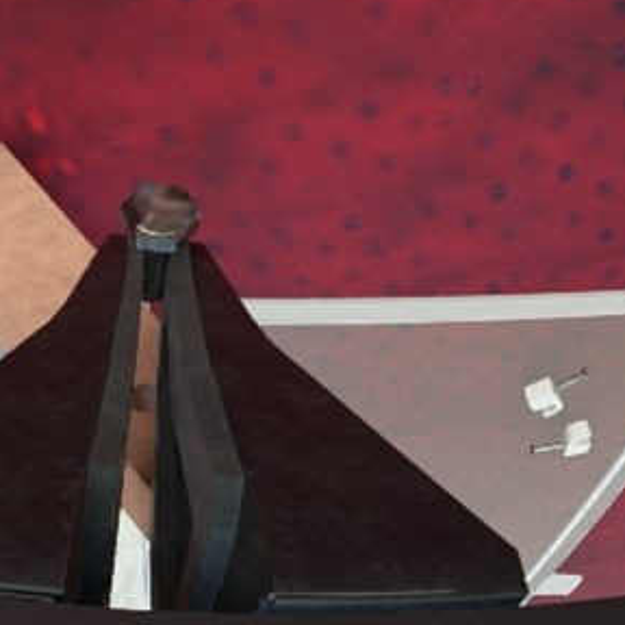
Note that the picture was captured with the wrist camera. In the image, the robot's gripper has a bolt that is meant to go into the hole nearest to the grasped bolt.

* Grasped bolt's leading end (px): [150, 292]
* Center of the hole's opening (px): [145, 398]
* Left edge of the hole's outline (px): [127, 398]
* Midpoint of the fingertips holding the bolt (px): [152, 266]
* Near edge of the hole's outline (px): [145, 413]
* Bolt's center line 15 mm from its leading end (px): [158, 232]
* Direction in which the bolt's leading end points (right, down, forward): [-0.09, 0.70, 0.70]
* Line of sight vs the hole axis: 33 deg

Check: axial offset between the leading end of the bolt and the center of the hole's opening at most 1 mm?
No
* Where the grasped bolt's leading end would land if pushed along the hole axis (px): [149, 387]
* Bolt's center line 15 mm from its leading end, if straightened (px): [150, 224]

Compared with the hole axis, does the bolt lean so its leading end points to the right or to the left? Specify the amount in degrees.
4 deg left

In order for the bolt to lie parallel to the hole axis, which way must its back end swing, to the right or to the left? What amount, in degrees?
4 deg left

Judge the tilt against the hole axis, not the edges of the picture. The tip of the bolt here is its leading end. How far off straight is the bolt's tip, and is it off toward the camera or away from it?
6°, away from the camera

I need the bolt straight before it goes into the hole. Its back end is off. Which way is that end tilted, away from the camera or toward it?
Toward the camera.

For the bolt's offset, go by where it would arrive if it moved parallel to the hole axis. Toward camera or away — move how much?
2.4 mm toward the camera.

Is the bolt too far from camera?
Yes
